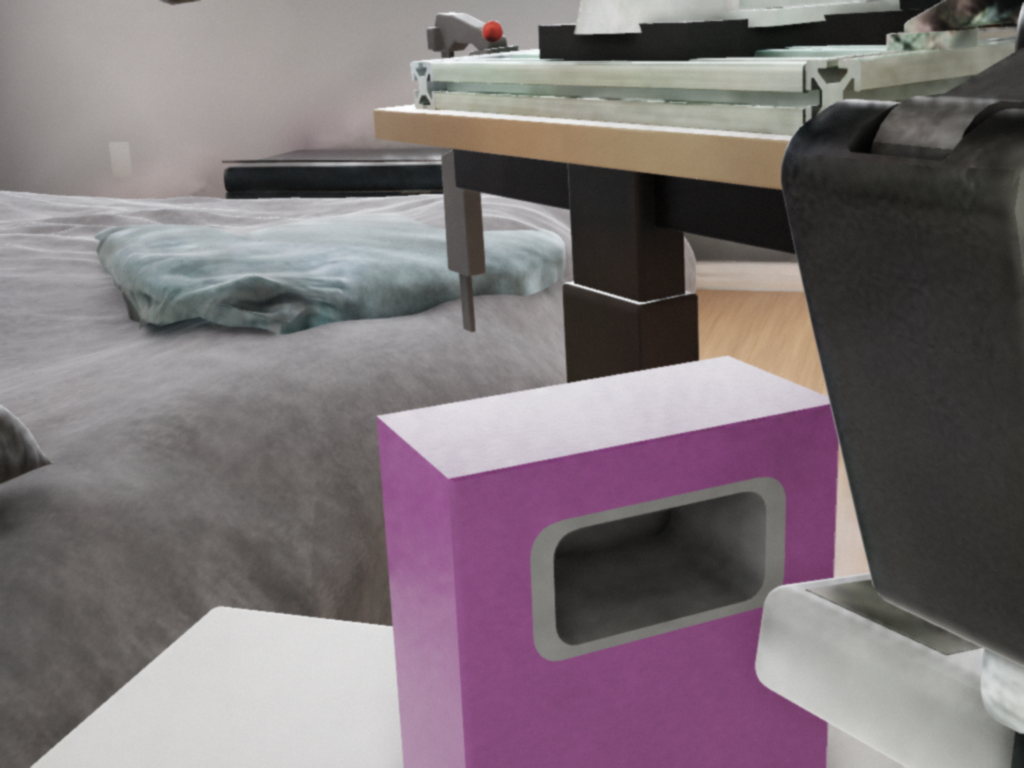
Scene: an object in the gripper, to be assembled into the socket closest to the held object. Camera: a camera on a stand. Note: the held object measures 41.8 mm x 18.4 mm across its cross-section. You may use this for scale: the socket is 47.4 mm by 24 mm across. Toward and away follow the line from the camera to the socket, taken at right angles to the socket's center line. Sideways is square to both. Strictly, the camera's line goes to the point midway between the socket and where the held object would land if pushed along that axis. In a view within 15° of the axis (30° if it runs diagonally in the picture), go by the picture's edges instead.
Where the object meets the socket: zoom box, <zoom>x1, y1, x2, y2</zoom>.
<zoom>400, 168, 1000, 768</zoom>
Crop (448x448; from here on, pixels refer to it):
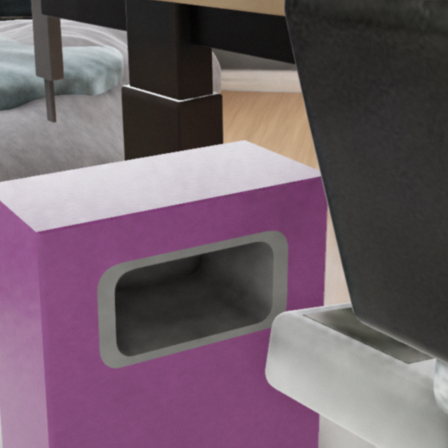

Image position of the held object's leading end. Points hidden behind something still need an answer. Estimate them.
[325, 335]

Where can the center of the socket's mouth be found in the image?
[197, 297]

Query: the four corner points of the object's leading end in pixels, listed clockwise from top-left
[269, 311], [385, 295], [375, 357], [258, 380]

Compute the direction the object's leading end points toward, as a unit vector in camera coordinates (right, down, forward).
[-0.54, -0.21, 0.81]

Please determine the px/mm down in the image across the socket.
3.8

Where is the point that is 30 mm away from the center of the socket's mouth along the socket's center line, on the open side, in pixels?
[263, 346]

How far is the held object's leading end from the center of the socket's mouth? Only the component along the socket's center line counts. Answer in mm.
32.2 mm

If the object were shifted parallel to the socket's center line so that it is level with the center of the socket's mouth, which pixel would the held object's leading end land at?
[248, 285]

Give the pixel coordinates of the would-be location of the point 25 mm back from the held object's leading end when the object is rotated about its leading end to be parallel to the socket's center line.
[399, 384]

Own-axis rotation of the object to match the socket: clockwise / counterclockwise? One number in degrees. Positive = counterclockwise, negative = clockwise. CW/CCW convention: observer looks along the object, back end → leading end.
10

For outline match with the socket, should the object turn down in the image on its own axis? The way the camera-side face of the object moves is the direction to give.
Yes

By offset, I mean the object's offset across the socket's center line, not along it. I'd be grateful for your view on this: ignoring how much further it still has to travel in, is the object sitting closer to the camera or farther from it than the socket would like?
farther

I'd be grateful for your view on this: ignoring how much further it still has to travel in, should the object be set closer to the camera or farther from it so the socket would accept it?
closer

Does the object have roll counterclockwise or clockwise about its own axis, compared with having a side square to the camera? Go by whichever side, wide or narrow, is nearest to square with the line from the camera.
Counterclockwise

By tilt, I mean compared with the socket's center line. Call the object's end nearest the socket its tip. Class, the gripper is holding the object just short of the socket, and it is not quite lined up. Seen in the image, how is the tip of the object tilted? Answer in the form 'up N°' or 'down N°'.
down 7°

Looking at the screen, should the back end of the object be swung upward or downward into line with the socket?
downward

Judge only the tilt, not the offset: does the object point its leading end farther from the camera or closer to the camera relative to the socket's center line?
Closer

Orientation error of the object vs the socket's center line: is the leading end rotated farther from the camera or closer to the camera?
Closer
